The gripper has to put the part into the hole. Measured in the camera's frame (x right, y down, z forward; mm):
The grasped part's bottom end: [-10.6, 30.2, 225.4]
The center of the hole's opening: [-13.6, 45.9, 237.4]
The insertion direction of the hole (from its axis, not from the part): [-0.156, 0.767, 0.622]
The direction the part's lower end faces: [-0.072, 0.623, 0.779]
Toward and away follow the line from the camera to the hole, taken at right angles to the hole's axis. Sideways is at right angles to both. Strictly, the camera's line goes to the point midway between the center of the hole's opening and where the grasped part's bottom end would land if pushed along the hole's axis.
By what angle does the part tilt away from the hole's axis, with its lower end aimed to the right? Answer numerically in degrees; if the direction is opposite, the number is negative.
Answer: 3
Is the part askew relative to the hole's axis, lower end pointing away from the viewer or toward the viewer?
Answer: Away
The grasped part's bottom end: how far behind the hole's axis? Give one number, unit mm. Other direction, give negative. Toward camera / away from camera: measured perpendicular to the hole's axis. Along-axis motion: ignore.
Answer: 0.6
